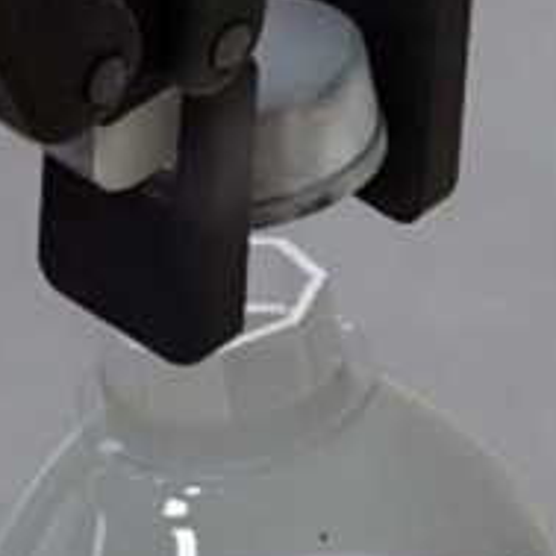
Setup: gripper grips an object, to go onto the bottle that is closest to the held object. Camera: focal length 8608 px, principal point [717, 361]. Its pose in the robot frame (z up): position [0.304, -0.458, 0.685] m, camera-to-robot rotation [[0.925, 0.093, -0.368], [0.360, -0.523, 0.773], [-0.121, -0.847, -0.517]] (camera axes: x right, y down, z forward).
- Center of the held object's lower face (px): [244, 162]
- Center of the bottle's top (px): [210, 293]
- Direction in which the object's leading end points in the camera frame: [0.12, 0.85, 0.51]
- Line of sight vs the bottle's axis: 60°
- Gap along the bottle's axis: 14 mm
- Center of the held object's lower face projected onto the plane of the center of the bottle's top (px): [264, 278]
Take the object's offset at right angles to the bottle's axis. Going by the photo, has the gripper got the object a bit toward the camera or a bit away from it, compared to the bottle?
A bit away from the camera, 1 mm.
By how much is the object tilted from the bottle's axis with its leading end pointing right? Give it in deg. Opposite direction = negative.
0
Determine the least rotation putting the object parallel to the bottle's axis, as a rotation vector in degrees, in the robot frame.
[1, 0, 0]
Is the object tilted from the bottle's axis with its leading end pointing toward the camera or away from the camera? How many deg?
Toward, 1°
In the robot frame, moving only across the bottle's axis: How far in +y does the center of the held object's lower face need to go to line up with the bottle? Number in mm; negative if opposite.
-4
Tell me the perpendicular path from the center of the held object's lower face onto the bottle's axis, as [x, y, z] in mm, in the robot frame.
[-4.4, -3.6, 0.0]
